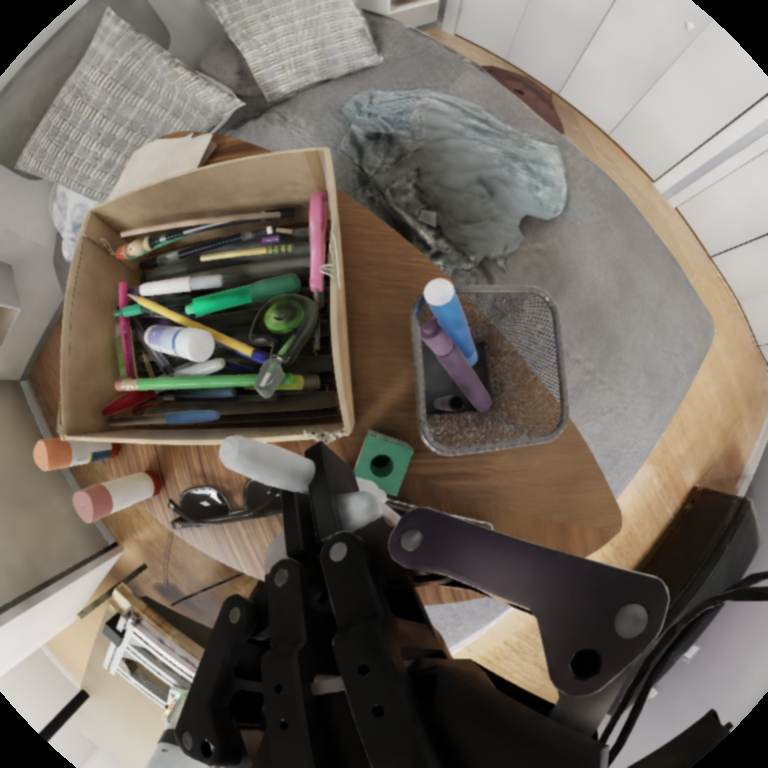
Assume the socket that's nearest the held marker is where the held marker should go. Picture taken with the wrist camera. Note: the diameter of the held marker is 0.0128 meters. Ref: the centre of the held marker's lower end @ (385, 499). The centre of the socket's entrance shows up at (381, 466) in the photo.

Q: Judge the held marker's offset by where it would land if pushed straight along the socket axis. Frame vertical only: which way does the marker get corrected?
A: Toward the top
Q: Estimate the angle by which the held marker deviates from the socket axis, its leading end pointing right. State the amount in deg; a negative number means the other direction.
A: 23
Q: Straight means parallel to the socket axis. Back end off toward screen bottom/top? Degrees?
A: Toward screen top, 20°
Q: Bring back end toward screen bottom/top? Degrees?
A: Toward screen bottom, 20°
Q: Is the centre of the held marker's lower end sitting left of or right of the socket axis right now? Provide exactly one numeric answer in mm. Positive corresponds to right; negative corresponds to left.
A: -0.5
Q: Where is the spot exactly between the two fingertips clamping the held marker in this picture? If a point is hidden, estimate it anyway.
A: (318, 468)
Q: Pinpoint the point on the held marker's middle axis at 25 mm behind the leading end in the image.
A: (366, 494)
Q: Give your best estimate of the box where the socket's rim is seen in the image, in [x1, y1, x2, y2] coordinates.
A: [370, 454, 393, 477]
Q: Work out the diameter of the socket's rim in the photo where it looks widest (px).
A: 24 px
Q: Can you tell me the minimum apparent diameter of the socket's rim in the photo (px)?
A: 23 px
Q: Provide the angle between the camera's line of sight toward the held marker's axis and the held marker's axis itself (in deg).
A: 21°
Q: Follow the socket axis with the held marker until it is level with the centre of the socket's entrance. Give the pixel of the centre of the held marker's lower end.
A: (381, 472)
